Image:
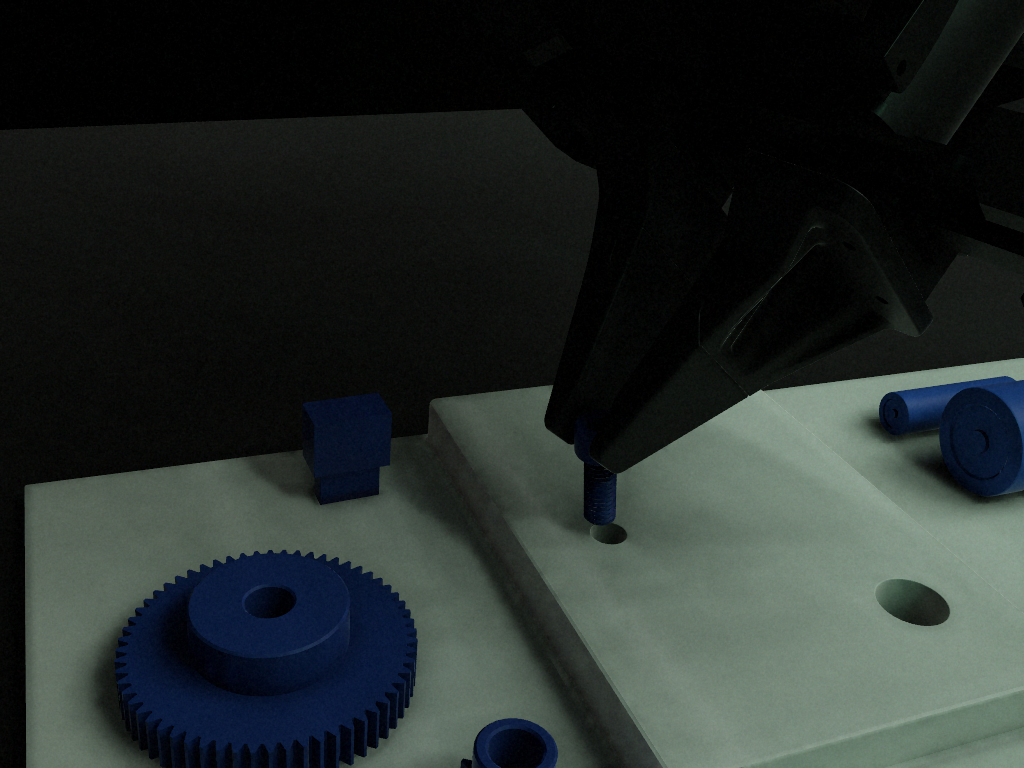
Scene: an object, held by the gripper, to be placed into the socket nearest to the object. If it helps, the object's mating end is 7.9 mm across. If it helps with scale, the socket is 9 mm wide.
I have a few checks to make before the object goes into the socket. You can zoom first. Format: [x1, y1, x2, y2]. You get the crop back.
[510, 420, 660, 570]
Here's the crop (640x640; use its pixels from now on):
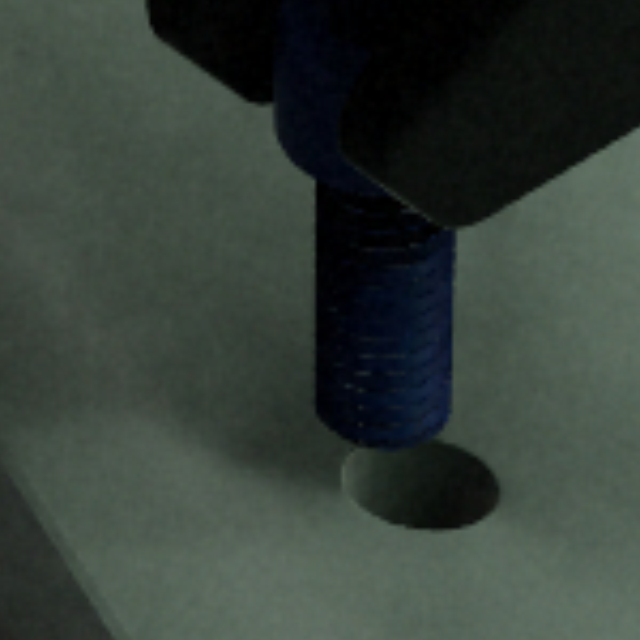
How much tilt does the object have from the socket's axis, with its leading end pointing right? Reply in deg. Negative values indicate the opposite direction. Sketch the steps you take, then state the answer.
Leading end at (382, 409)
20 mm back along its center line: (386, 130)
If it were straight, that would be at (426, 113)
The difference has a component of 36.2 px left
At about 18.14 px/mm, that's 36.2 / 18.14 = 2.0 mm
Its upper end leans asin(2.0 / 20) = 6° that way, so its leading end points right
So: 6
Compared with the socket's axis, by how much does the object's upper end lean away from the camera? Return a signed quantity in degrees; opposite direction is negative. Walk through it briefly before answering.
Leading end at (382, 409)
20 mm back along its center line: (386, 130)
If it were straight, that would be at (426, 113)
The difference has a component of 19.7 px toward the camera
At about 9.28 px/mm, that's 19.7 / 9.28 = 2.1 mm
Its upper end leans asin(2.1 / 20) = 6° that way, so its leading end points away from the camera
So: -6
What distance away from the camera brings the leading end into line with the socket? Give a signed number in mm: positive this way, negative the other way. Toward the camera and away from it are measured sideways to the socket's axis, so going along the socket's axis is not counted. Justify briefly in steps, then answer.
Leading end at (382, 409), socket at (420, 481)
Gap along the axis ≈ 5.1 mm
Pushed straight in, it lands at (371, 481)
Its miss has a component of 8.3 px toward the camera
Scale that way ≈ 10.0 px/mm
Offset = 8.3 / 10.0 = 0.8 mm
So: 0.8
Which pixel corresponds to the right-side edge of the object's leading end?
(452, 415)
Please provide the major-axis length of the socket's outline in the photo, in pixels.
155 px
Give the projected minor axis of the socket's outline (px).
90 px
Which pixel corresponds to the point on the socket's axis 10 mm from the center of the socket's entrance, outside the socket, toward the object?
(442, 338)
